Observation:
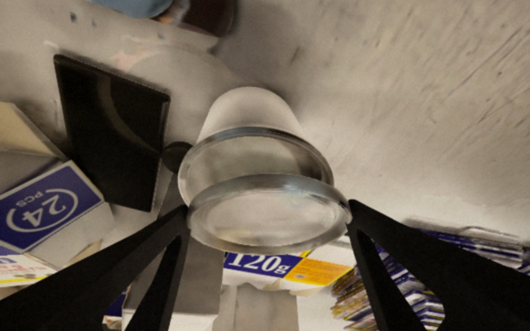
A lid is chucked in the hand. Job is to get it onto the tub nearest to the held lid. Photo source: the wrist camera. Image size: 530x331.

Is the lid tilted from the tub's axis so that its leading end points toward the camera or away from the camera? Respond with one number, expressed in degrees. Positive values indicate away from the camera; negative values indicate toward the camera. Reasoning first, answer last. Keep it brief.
If it were straight, the lid would be seen about 55° from end-on
It's seen about 65° from end-on
Its tail end leans 65 - 55 = 10° away from the camera, so its leading end points toward the camera
=> -10
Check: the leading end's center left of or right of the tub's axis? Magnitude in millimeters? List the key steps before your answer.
Leading end at [268, 217], tub at [256, 194]
Gap along the axis ≈ 15.6 mm
Pushed straight on, it lands at [268, 196]
Its miss has a component of 12.5 px right
Scale that way ≈ 1.67 px/mm
Offset = 12.5 / 1.67 = 7.5 mm
=> Right, 7.5 mm
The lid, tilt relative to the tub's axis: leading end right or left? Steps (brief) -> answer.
Leading end at [268, 217]
10 mm back along its center line: [269, 235]
If it were straight, that would be at [268, 233]
The difference has a component of 0.7 px right
At about 1.92 px/mm, that's 0.7 / 1.92 = 0.4 mm
Its tail end leans asin(0.4 / 10) = 2° that way, so its leading end points left
=> Left
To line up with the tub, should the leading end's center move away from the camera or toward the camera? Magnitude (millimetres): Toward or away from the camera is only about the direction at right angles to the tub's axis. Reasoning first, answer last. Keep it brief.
Leading end at [268, 217], tub at [256, 194]
Gap along the axis ≈ 15.6 mm
Pushed straight on, it lands at [268, 196]
Its miss has a component of 0.8 px away from the camera
Scale that way ≈ 1.1 px/mm
Offset = 0.8 / 1.1 = 0.7 mm
=> Toward, 0.7 mm
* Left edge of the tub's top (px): [178, 192]
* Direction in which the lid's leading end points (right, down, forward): [-0.02, -0.79, 0.62]
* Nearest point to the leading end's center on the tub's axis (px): [254, 216]
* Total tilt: 10°
